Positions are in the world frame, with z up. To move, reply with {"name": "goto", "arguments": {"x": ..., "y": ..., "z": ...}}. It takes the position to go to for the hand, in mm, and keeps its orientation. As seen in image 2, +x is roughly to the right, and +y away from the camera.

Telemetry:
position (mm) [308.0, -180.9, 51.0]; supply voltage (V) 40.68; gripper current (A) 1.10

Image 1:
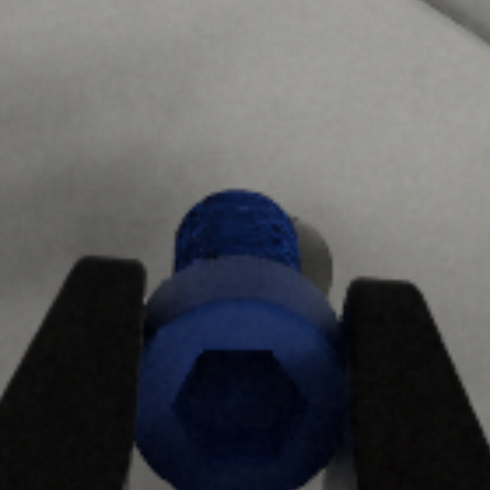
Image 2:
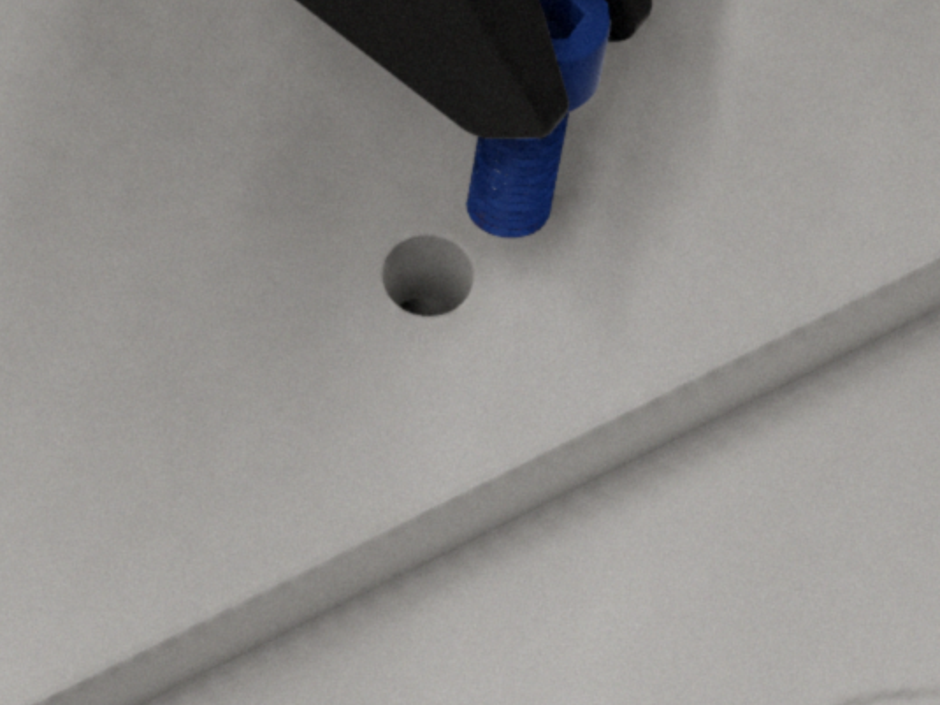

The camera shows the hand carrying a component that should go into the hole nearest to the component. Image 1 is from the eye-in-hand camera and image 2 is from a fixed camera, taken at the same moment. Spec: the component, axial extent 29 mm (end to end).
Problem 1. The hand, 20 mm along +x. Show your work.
Now at [308.0, -180.9, 51.0]
Move by [20.0, 0.0, 0.0]
x: 308.0 + 20.0 = 328.0
y: -180.9 + 0.0 = -180.9
z: 51.0 + 0.0 = 51.0
=> {"name": "goto", "arguments": {"x": 328.0, "y": -180.9, "z": 51.0}}

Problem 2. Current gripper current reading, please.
1.10 A

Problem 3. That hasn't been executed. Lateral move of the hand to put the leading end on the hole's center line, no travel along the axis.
{"name": "goto", "arguments": {"x": 300.5, "y": -183.3, "z": 51.0}}
